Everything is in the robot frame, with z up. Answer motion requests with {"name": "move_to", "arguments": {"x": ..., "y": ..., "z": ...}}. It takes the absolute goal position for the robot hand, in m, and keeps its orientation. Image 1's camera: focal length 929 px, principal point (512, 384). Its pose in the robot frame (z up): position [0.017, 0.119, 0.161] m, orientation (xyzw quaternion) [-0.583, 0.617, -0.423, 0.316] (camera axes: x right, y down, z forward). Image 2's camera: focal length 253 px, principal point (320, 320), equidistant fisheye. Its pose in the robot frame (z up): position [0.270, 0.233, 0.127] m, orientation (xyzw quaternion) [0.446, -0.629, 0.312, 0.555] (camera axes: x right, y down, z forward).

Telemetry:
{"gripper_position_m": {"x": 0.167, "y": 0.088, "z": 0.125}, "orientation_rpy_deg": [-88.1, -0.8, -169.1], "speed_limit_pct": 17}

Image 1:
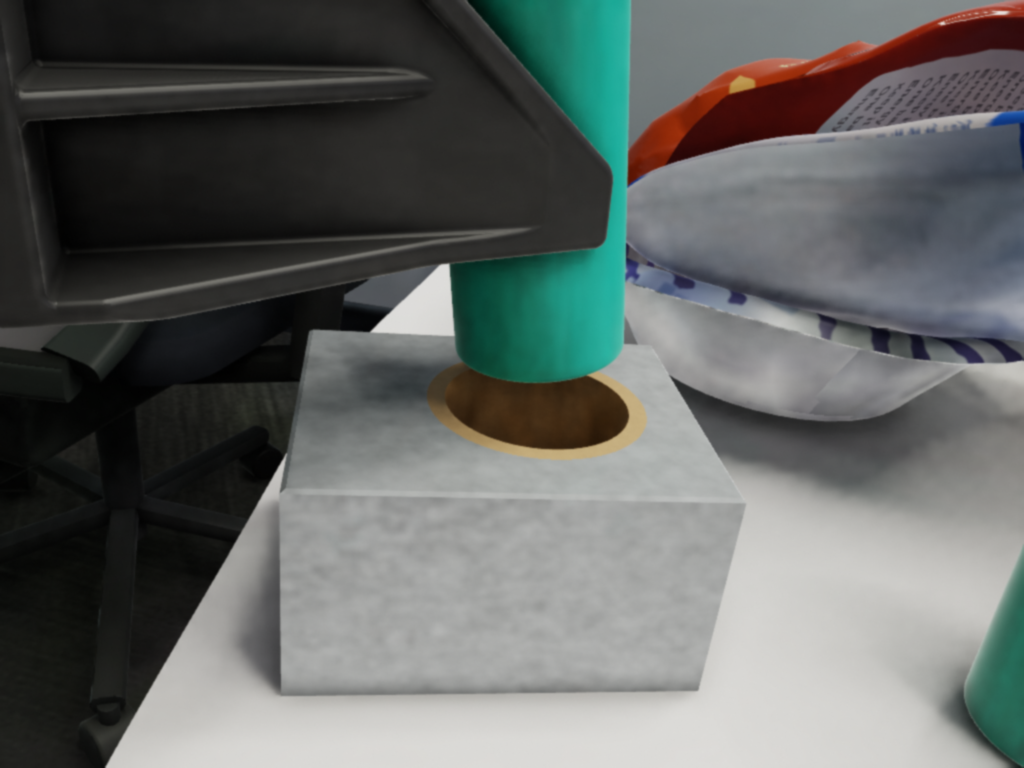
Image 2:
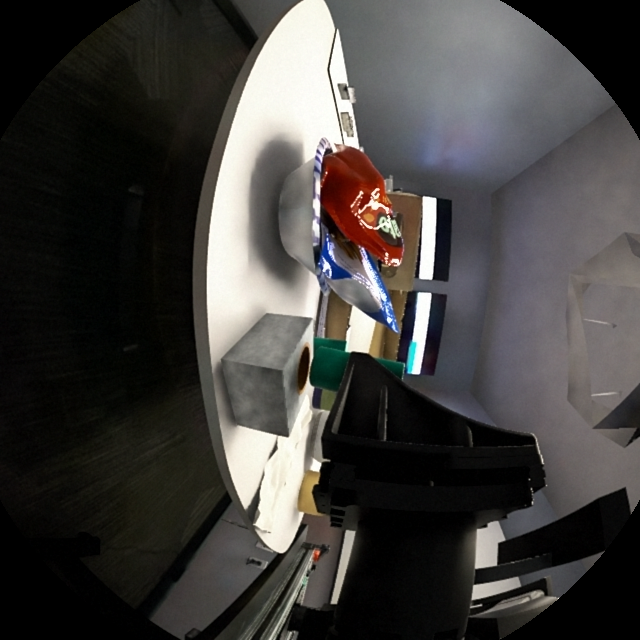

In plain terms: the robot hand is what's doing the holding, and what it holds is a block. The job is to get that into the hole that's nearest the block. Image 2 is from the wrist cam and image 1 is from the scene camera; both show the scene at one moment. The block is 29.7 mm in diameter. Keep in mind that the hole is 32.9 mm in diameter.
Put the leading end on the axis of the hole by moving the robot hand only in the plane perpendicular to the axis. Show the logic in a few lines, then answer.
Now at {"x": 0.167, "y": 0.088, "z": 0.125}
Move by {"x": -0.004, "y": 0.000, "z": 0.000}
x: 0.167 - 0.004 = 0.163
y: 0.088 + 0.000 = 0.088
z: 0.125 + 0.000 = 0.125
Answer: {"name": "move_to", "arguments": {"x": 0.163, "y": 0.088, "z": 0.125}}

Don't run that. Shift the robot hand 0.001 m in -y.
{"name": "move_to", "arguments": {"x": 0.167, "y": 0.087, "z": 0.125}}
